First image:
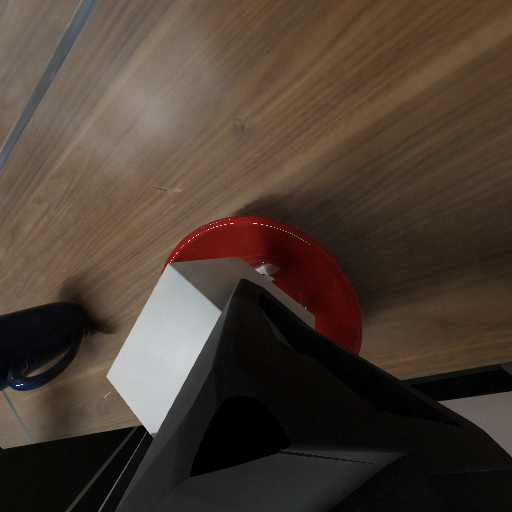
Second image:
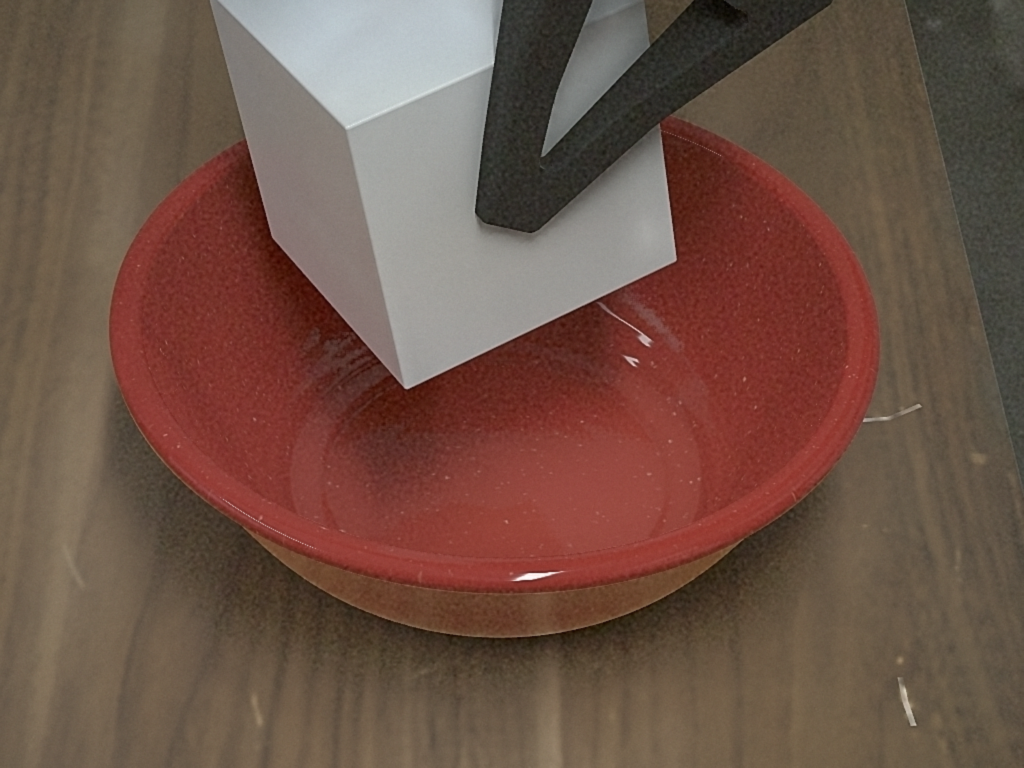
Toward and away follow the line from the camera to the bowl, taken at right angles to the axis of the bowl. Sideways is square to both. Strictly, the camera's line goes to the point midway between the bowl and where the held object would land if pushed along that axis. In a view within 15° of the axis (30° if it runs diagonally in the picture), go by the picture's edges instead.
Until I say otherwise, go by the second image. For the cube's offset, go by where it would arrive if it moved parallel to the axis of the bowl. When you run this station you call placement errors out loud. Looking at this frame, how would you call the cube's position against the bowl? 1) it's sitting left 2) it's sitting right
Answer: 1
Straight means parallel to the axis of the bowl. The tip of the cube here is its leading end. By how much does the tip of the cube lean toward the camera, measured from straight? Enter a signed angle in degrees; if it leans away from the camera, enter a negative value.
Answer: 1.7°
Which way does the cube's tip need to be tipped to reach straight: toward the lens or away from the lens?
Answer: Away from the lens, by 1.7°.
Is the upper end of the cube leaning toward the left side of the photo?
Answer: Yes
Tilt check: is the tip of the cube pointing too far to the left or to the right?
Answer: right
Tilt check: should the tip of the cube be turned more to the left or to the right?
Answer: left
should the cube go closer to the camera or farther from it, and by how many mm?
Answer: closer to the camera, 10 mm
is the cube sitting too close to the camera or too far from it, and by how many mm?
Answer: too far from the camera, 10 mm
